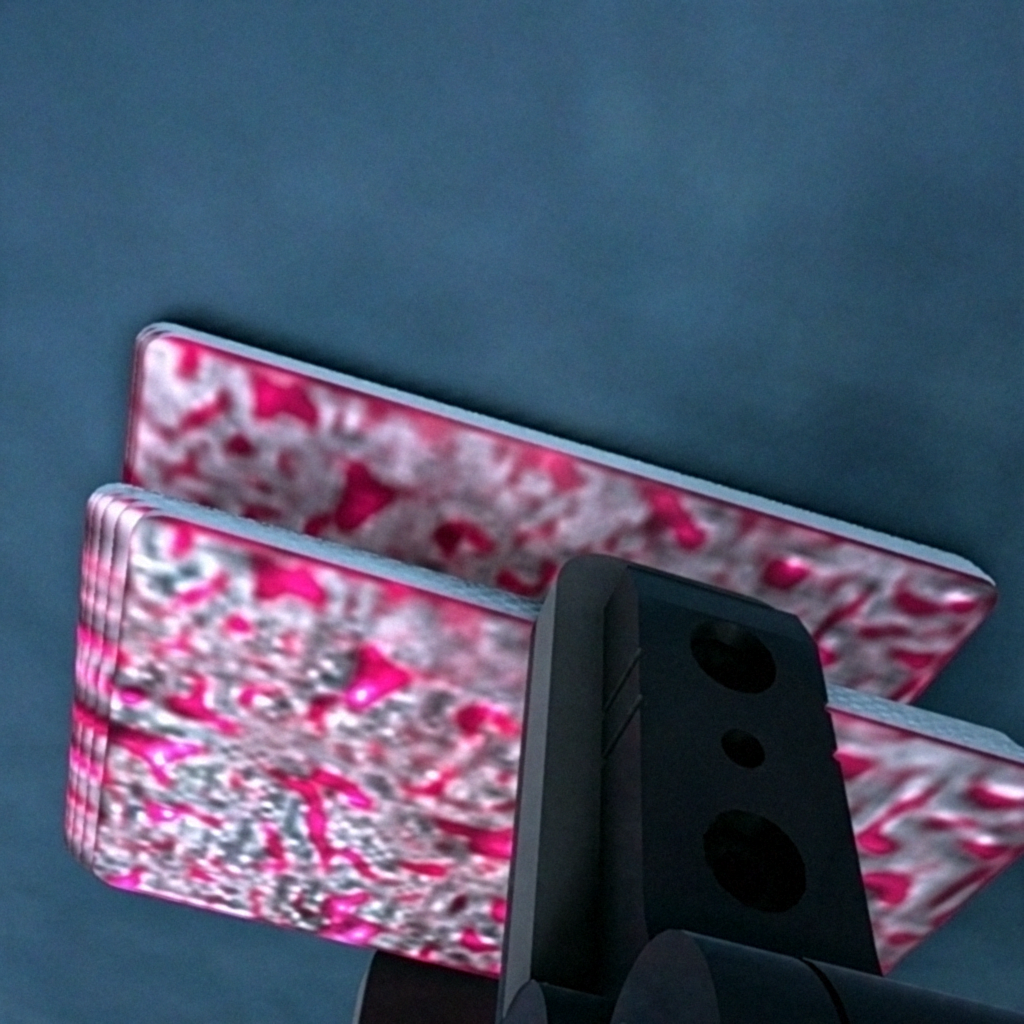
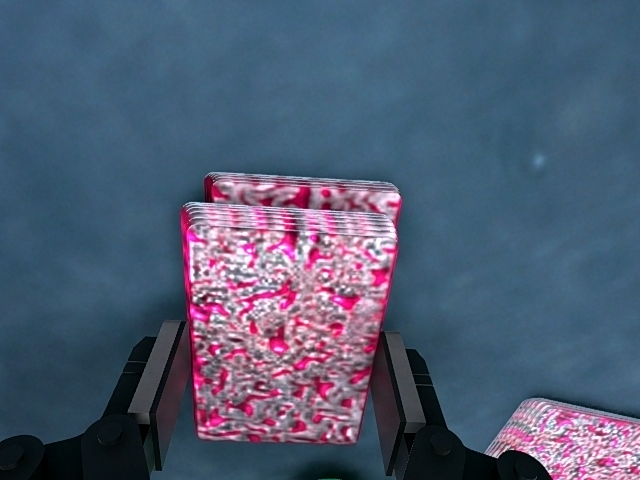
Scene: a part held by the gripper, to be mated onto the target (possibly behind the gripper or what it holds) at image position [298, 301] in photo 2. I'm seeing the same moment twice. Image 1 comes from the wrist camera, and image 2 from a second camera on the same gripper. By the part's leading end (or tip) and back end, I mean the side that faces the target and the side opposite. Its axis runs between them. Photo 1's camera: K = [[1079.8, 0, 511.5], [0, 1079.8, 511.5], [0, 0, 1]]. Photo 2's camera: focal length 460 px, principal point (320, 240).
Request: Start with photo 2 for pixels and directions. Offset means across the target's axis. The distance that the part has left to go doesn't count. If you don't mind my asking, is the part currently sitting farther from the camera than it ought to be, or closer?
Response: farther
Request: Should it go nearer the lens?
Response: Yes
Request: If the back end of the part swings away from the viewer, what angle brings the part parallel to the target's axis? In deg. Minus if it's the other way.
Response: +0.3
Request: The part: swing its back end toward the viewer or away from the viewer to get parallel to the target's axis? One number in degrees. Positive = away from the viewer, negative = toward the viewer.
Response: +0.3
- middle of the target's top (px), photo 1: (509, 661)
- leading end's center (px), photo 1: (495, 797)
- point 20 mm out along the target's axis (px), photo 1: (493, 811)
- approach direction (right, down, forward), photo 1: [0.08, -0.63, 0.77]
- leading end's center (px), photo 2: (282, 331)
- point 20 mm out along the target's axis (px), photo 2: (298, 340)
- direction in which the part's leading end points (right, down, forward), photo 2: [-0.04, -0.48, 0.87]
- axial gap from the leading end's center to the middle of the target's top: 14.4 mm
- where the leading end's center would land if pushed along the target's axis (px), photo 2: (283, 304)
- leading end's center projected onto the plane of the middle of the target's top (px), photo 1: (506, 693)
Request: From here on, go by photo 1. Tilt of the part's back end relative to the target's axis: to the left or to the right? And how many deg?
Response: 0.4° left
